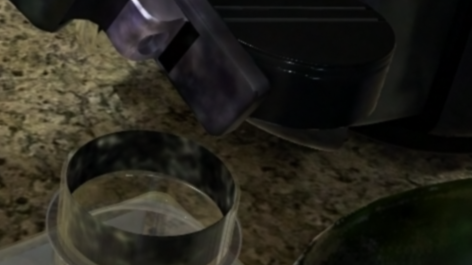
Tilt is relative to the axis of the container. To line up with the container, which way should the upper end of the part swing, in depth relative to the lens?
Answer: Toward the lens
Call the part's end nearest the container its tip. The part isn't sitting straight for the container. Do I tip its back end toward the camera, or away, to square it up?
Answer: Toward
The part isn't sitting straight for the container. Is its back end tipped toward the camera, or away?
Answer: Away
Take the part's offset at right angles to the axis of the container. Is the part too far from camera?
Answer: Yes
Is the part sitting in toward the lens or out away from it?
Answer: out
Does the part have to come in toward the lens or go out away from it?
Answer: in
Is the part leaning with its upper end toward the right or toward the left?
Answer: Its upper end is leaning toward the right.
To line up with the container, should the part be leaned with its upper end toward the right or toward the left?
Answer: Its upper end should be leaned toward the left.
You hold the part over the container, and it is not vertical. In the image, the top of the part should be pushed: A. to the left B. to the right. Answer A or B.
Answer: A
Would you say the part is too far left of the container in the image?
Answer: No
